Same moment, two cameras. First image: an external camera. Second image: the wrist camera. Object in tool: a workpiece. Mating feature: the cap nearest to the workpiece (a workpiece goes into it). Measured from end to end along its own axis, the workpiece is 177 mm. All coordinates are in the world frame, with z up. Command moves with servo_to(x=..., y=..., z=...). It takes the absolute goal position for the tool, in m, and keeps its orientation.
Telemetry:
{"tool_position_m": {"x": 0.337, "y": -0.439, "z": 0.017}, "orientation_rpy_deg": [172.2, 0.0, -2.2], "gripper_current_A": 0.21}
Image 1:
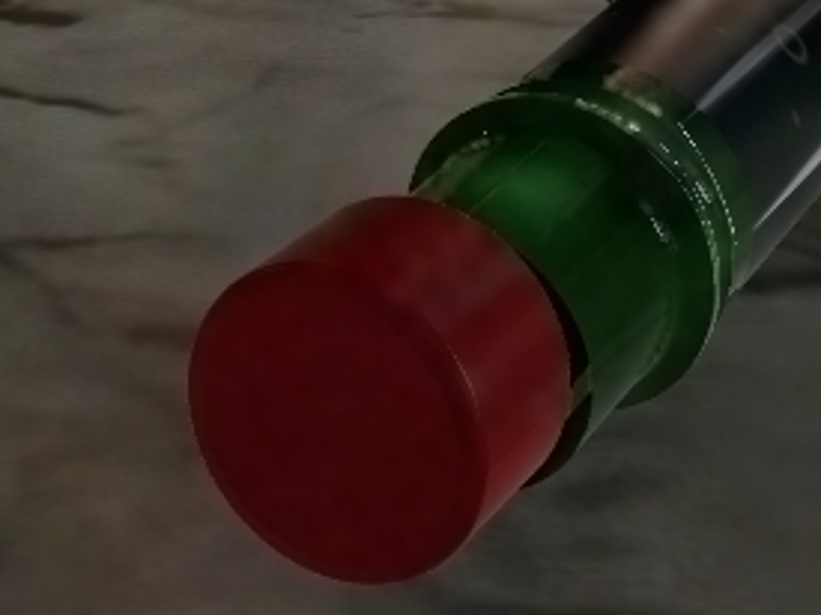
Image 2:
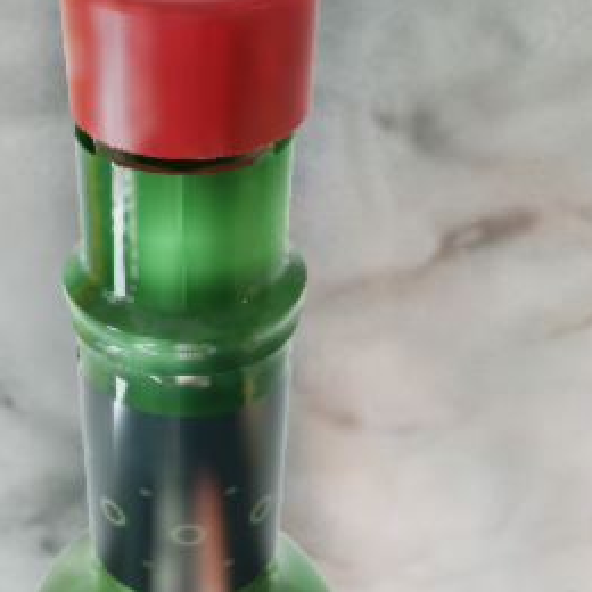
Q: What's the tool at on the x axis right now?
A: 0.337 m
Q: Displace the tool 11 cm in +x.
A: servo_to(x=0.447, y=-0.439, z=0.017)
